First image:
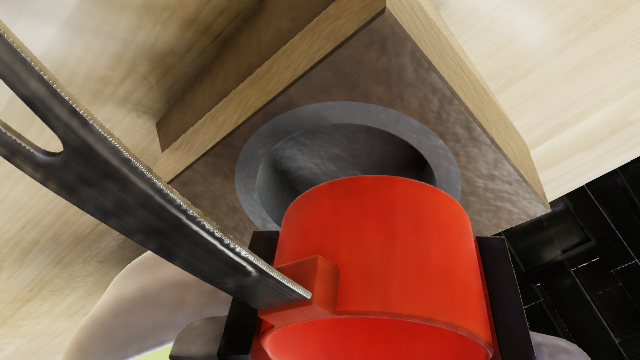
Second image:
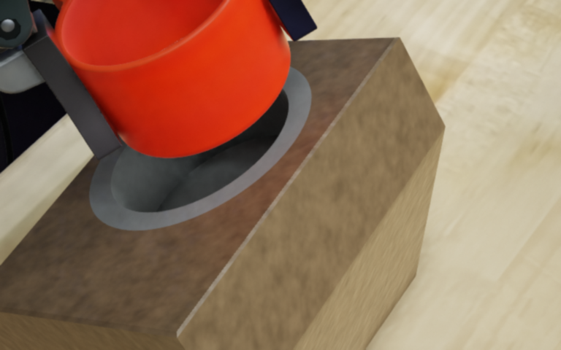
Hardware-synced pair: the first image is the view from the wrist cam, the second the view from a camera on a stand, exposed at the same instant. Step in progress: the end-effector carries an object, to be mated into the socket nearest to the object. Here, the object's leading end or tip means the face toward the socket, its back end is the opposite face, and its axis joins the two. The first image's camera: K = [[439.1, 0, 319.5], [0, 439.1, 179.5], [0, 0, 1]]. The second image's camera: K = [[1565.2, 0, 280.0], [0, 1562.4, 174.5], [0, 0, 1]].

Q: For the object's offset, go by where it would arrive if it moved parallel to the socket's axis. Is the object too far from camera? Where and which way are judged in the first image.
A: No

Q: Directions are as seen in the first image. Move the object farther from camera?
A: Yes

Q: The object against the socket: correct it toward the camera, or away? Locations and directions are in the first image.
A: away

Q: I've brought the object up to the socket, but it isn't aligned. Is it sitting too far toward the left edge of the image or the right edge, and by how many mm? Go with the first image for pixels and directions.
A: The right edge, 8.9 mm

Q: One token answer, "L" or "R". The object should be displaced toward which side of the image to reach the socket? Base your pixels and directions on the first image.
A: L

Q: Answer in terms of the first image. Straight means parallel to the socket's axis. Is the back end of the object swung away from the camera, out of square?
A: Yes

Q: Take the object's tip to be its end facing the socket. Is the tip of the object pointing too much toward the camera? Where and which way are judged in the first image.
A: Yes
